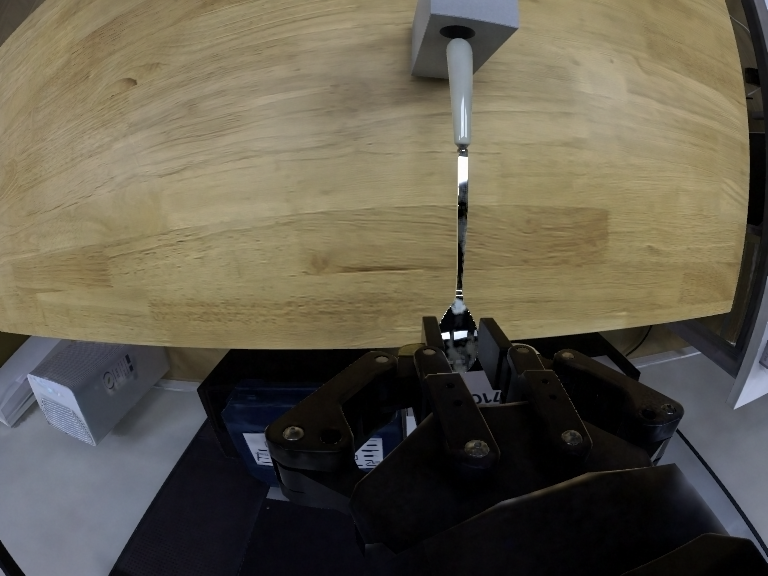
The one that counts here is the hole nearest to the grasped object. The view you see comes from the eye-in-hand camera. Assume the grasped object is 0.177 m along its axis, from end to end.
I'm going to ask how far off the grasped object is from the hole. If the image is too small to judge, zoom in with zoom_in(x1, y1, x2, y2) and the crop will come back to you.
zoom_in(400, 10, 510, 120)
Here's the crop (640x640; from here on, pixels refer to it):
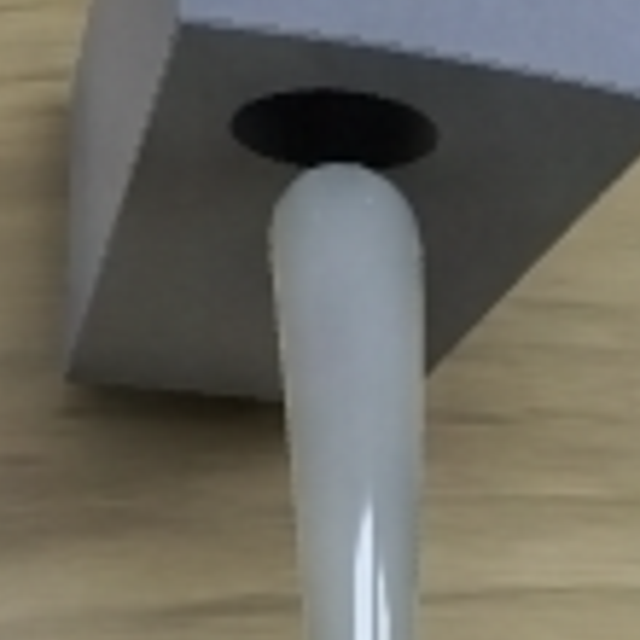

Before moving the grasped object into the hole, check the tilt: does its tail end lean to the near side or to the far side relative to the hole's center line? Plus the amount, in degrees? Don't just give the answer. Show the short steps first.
If it were straight, the grasped object would be seen about 65° from end-on
It's seen about 59° from end-on
Its tail end leans 65 - 59 = 6° to the near side, so its leading end points to the far side
So: near side, 6°

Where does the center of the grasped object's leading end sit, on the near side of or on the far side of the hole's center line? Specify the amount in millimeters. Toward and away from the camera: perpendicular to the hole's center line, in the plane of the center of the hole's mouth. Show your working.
Leading end at [341, 171], hole at [334, 131]
Gap along the axis ≈ 3.5 mm
Pushed straight in, it lands at [341, 139]
Its miss has a component of 7.4 px to the far side
Scale that way ≈ 4.41 px/mm
Offset = 7.4 / 4.41 = 1.7 mm
So: far side, 1.7 mm

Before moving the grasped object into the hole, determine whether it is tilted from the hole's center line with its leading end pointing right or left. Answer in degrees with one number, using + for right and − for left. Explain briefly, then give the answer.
Leading end at [341, 171]
30 mm back along its center line: [356, 453]
If it were straight, that would be at [338, 463]
The difference has a component of 17.0 px right
At about 11.39 px/mm, that's 17.0 / 11.39 = 1.5 mm
Its tail end leans asin(1.5 / 30) = 3° that way, so its leading end points left
So: -3

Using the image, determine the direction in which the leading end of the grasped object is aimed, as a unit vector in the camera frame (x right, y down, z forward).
[0.01, -0.98, -0.22]
